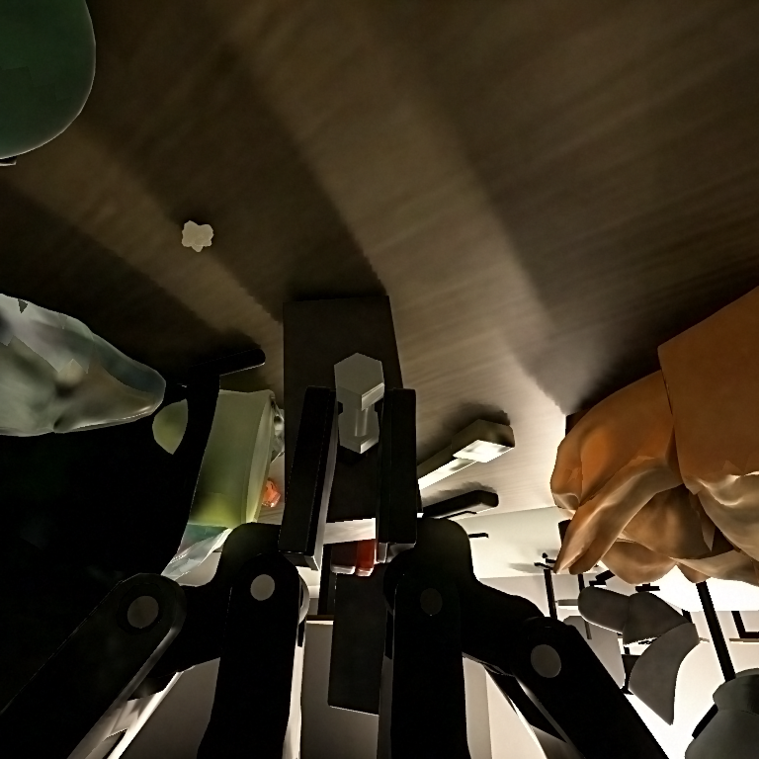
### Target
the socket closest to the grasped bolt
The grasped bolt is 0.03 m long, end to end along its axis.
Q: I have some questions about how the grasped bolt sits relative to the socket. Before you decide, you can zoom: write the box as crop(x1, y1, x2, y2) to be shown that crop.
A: crop(250, 320, 450, 520)
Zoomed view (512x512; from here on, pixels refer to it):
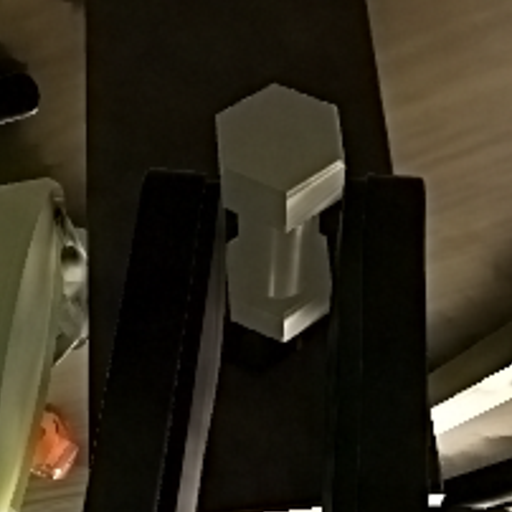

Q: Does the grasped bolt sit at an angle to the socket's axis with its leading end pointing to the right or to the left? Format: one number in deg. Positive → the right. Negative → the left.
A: -1

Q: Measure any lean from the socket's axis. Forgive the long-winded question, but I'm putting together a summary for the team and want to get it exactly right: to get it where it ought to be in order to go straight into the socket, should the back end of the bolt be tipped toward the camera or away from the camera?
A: Toward

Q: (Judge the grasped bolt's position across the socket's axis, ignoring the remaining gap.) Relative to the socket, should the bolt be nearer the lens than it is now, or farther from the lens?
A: Farther

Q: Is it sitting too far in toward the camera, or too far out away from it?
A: Too far in toward the camera

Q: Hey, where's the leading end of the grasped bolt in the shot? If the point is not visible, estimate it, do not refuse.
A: (278, 292)

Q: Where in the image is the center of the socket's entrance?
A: (253, 325)

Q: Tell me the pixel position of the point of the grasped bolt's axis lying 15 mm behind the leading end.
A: (278, 222)

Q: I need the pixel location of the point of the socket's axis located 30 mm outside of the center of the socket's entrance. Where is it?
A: (247, 210)

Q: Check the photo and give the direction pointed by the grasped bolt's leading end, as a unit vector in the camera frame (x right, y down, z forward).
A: [-0.04, 0.54, 0.84]

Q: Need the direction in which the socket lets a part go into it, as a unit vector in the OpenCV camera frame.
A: [-0.04, 0.50, 0.87]

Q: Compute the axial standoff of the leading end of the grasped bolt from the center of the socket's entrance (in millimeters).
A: 17.5

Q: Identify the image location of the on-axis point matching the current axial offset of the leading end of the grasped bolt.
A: (250, 263)

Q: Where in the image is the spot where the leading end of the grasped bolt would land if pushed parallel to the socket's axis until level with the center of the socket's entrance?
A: (278, 350)
